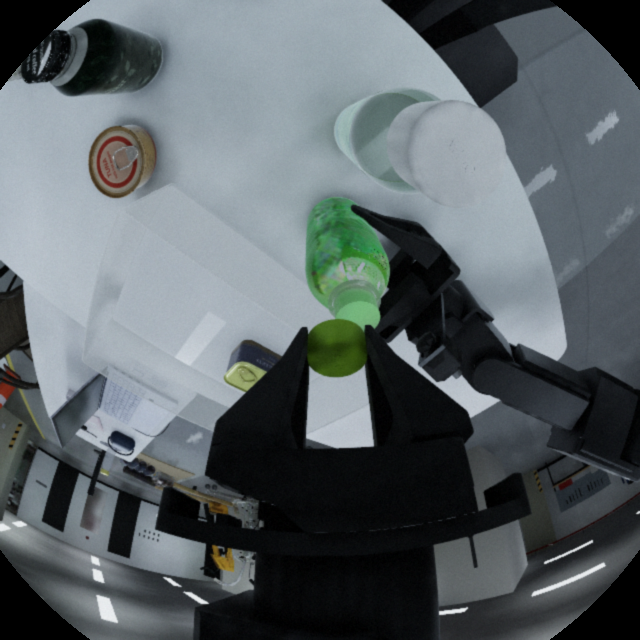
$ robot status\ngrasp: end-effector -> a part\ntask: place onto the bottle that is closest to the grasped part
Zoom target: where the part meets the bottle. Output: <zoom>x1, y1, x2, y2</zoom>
<zoom>250, 250, 410, 410</zoom>
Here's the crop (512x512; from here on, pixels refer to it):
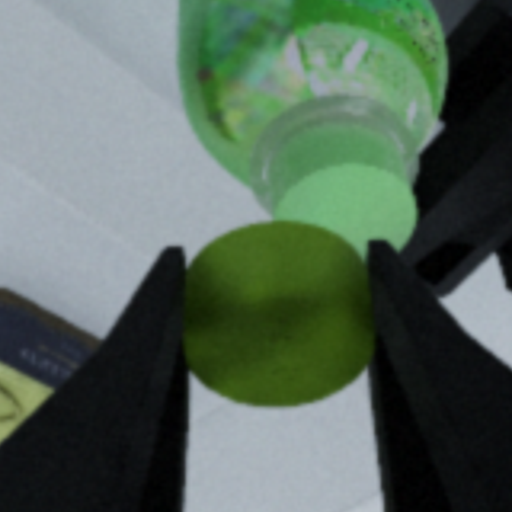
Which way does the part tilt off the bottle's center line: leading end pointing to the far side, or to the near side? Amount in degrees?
1° to the near side
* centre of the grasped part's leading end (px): x=276, y=289
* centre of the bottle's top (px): x=345, y=222
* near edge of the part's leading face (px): x=263, y=222
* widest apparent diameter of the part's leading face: 186 px
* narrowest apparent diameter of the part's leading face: 127 px
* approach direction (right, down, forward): [-0.02, -0.66, 0.75]
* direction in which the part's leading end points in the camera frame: [-0.01, -0.67, 0.74]
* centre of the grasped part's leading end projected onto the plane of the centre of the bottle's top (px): x=270, y=227
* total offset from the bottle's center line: 13.4 mm
